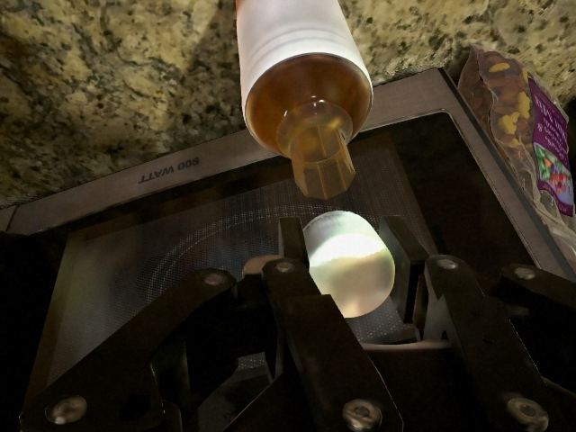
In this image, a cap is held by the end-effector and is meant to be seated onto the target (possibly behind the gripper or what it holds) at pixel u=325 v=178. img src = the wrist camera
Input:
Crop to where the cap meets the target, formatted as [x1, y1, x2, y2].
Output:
[200, 80, 480, 360]
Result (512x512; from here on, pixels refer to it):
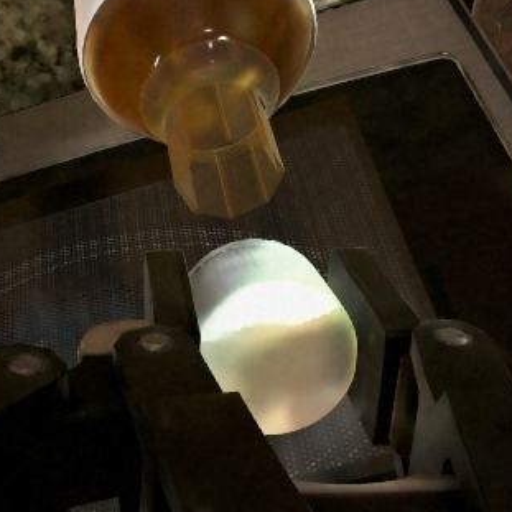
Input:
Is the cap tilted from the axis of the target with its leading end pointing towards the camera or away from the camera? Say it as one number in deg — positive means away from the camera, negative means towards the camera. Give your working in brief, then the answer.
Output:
If it were straight, the cap would be seen about 53° from end-on
It's seen about 26° from end-on
Its tail end leans 53 - 26 = 27° towards the camera, so its leading end points away from the camera
=> 27
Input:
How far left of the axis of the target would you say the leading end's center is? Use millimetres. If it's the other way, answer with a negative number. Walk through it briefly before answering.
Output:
Leading end at (251, 310), target at (230, 179)
Gap along the axis ≈ 38.0 mm
Pushed straight on, it lands at (220, 181)
Its miss has a component of 9.4 px left
Scale that way ≈ 4.41 px/mm
Offset = 9.4 / 4.41 = 2.1 mm
=> 2.1
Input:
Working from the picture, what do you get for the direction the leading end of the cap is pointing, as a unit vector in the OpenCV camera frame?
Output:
[-0.06, -0.34, 0.94]
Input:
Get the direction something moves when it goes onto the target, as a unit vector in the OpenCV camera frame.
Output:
[-0.11, -0.73, 0.68]
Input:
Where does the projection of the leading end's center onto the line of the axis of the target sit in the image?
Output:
(262, 308)
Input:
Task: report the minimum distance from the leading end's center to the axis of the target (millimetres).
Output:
2.1 mm
